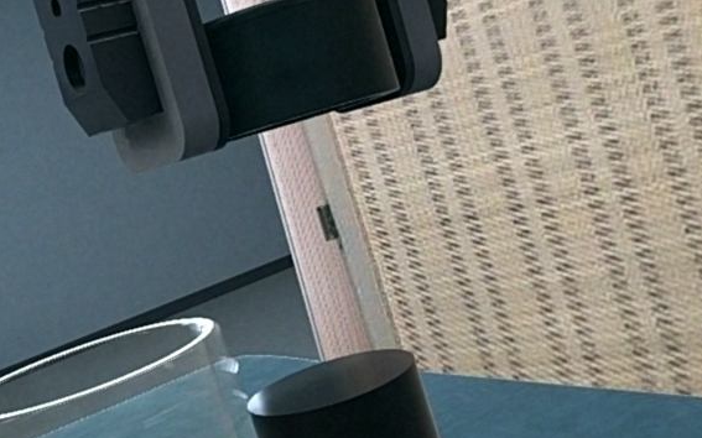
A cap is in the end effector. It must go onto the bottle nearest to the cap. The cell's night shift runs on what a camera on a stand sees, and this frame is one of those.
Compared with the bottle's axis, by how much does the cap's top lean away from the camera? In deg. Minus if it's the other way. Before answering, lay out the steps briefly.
If it were straight, the cap would be seen about 89° from end-on
It's seen about 91° from end-on
Its top leans 91 - 89 = 2° further from the camera, so its lower end points nearer to the camera
So: +2
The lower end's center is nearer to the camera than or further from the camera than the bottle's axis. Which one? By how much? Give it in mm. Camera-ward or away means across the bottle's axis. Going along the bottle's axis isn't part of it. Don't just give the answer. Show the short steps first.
Lower end at [295, 120], bottle at [330, 380]
Gap along the axis ≈ 35.6 mm
Pushed straight on, it lands at [373, 365]
Its miss has a component of 1.7 px further from the camera
Scale that way ≈ 1.78 px/mm
Offset = 1.7 / 1.78 = 1.0 mm
So: further, 1.0 mm
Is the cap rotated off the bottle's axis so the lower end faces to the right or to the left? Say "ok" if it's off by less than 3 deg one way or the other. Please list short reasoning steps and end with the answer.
Lower end at [295, 120]
10 mm back along its center line: [274, 50]
If it were straight, that would be at [273, 51]
The difference has a component of 1.4 px to the right
At about 7.32 px/mm, that's 1.4 / 7.32 = 0.2 mm
Its top leans asin(0.2 / 10) = 1° that way, so its lower end points to the left
So: ok
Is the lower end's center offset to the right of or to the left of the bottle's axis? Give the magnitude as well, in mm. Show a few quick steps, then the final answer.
Lower end at [295, 120], bottle at [330, 380]
Gap along the axis ≈ 35.6 mm
Pushed straight on, it lands at [373, 365]
Its miss has a component of 45.5 px to the right
Scale that way ≈ 7.24 px/mm
Offset = 45.5 / 7.24 = 6.3 mm
So: right, 6.3 mm
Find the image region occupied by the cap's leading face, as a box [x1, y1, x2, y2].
[191, 89, 400, 151]
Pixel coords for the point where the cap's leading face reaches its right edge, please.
[399, 89]
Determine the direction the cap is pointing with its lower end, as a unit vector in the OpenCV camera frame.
[0.29, 0.96, 0.01]
